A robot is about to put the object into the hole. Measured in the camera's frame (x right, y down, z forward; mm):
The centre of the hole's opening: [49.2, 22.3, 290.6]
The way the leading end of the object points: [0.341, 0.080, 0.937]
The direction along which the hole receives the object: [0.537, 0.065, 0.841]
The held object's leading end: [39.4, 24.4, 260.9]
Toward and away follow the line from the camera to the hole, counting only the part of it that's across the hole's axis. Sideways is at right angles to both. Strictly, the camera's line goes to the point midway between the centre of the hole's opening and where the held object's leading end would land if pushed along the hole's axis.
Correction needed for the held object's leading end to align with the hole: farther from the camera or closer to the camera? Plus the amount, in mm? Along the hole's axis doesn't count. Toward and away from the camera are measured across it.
farther, 8 mm
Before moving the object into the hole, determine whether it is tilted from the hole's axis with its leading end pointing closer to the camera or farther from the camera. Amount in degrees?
farther, 12.6°
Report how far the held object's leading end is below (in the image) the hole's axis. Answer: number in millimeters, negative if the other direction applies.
5
